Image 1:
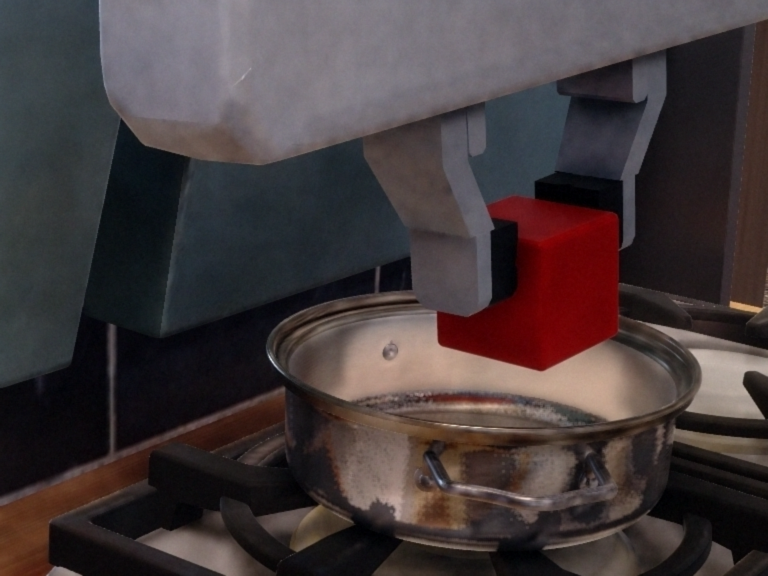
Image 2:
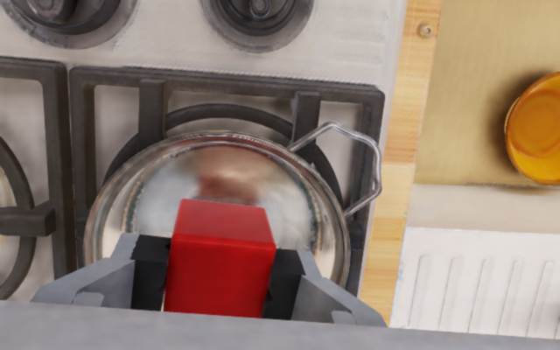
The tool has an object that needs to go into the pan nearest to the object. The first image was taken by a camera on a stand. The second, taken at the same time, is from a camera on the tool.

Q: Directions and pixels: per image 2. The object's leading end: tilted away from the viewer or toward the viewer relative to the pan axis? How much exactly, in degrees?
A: 3° toward

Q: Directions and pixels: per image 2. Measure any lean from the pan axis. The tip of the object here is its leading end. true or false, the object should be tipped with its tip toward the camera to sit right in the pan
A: false

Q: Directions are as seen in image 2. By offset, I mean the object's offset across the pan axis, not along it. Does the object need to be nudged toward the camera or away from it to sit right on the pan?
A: Away from it

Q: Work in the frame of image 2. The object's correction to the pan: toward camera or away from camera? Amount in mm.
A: Away from camera, 10.8 mm.

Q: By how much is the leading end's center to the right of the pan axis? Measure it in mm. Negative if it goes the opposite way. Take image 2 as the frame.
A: -2.0

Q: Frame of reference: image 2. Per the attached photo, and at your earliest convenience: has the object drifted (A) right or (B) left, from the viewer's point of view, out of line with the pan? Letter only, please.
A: B

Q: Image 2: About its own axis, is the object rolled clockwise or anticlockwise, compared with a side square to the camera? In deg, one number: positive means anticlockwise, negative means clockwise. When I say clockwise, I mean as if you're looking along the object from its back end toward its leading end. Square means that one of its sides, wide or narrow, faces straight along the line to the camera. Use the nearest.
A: -9
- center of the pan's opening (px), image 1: (483, 351)
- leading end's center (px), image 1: (528, 341)
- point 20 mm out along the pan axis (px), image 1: (489, 267)
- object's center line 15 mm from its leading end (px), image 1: (527, 277)
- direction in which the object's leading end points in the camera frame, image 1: [0.04, 0.95, 0.31]
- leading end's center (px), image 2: (218, 240)
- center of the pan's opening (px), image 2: (219, 262)
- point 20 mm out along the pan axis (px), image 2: (215, 290)
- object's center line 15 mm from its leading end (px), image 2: (218, 261)
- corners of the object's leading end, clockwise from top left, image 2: (180, 196), (266, 206), (252, 279), (170, 272)
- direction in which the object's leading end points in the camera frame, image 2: [-0.14, -0.32, 0.94]
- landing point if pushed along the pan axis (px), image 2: (219, 234)
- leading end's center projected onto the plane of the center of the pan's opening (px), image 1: (526, 361)

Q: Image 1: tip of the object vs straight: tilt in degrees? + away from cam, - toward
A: +2°

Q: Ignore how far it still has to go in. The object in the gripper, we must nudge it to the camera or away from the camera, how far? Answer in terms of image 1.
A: Away from the camera, 4.8 mm.
